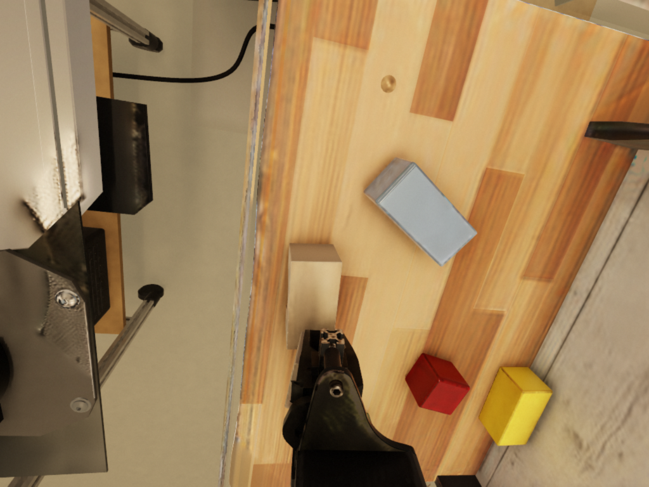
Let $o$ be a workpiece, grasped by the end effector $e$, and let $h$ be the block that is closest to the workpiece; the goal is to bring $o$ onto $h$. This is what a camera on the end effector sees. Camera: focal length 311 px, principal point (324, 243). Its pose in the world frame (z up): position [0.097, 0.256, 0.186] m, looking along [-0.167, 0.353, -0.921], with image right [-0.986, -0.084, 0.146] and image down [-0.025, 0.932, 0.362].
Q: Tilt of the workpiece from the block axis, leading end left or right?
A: Right
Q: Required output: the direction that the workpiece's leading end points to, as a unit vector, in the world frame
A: [-0.19, 0.04, -0.98]
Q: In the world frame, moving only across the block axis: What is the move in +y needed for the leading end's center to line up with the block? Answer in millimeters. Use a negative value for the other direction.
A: -30
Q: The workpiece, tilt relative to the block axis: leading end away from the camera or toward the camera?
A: Away
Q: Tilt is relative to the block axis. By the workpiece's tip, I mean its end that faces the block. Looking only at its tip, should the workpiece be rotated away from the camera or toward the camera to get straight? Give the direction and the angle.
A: Toward the camera, 5°
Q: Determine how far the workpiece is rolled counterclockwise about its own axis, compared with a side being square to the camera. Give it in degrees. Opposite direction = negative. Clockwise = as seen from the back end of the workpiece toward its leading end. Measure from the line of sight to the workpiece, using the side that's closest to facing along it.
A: -9
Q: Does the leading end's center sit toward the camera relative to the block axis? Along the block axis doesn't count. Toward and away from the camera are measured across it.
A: No
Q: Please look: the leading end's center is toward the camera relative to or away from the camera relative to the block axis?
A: Away
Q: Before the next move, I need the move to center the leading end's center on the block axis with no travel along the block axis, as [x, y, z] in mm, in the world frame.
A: [5.5, -30.3, 0.0]
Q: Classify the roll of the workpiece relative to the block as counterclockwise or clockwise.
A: Clockwise
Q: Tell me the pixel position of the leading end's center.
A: (319, 356)
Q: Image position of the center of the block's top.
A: (313, 308)
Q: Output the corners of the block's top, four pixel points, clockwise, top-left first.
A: (290, 261), (343, 261), (333, 349), (286, 350)
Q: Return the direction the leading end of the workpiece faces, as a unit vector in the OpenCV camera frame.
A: [0.04, -0.31, 0.95]
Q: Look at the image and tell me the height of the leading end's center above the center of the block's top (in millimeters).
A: 6 mm
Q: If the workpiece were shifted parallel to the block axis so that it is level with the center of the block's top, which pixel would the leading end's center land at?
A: (318, 349)
